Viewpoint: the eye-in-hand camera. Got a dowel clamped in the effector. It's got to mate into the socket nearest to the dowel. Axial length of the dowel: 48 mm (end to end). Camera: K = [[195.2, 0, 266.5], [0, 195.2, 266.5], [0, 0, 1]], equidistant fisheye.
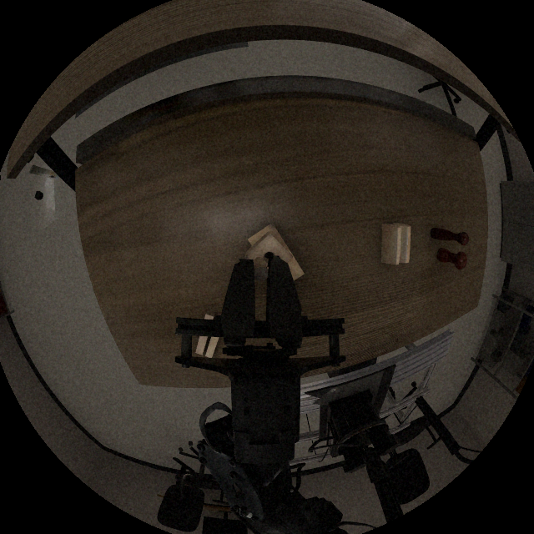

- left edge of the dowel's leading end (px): (253, 262)

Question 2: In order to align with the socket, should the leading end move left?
no

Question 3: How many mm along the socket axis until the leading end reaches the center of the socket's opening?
Hard to tell when looking along the axis: about 0 to 14 mm. A side view would help.
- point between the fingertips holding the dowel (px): (261, 260)

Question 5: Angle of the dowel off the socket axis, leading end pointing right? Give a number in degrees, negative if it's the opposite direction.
-0.9
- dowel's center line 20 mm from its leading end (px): (259, 266)
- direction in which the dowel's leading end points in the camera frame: [-0.06, -0.17, 0.98]
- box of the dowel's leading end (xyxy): [253, 256, 264, 267]

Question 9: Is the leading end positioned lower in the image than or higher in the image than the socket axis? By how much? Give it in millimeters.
4 mm lower
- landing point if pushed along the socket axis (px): (259, 262)

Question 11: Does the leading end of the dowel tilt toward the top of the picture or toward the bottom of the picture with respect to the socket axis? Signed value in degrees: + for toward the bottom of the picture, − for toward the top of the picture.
+4.2

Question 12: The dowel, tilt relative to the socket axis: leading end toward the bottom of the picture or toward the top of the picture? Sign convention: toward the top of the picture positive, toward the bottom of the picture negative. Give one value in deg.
-4.2
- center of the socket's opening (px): (269, 257)
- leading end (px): (259, 262)
